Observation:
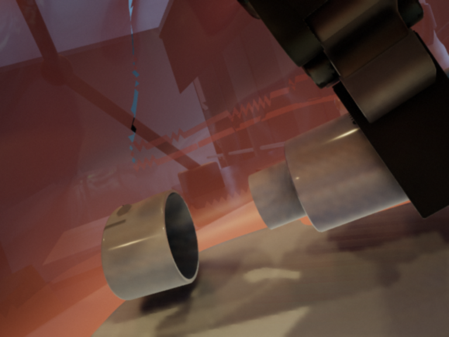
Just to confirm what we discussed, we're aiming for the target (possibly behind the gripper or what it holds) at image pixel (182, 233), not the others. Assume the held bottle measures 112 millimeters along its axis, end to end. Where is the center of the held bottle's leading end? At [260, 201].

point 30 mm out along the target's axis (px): [274, 204]
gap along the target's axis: 26.2 mm
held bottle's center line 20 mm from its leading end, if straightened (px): [323, 182]
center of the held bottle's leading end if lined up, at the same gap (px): [263, 208]
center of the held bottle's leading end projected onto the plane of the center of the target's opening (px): [181, 226]
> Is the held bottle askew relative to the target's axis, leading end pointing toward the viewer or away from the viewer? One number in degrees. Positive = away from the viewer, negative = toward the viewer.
10
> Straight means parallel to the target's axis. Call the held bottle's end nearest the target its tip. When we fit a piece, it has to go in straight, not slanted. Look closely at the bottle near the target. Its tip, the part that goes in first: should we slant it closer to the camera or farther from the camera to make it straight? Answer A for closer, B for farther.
A
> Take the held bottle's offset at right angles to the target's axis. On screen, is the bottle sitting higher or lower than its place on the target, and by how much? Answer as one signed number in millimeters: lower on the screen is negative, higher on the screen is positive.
+2.0 mm
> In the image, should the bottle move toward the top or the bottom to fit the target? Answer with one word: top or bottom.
bottom
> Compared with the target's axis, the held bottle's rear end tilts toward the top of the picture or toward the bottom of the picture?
up
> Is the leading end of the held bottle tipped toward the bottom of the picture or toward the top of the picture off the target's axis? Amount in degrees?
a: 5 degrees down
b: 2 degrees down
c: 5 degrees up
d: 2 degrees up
a
